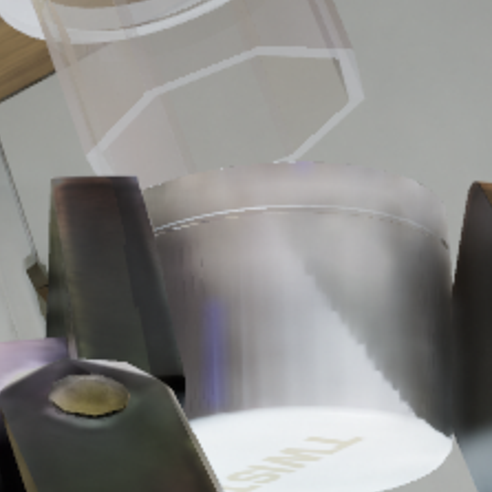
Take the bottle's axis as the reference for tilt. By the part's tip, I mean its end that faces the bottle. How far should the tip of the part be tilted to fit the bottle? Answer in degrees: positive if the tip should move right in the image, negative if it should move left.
-15°

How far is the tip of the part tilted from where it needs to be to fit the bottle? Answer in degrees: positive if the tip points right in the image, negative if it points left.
+15°

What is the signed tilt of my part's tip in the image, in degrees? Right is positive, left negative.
15°

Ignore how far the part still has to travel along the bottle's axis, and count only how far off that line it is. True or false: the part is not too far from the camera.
False

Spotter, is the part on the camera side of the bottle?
No

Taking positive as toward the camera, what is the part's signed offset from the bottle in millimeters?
-4.8 mm
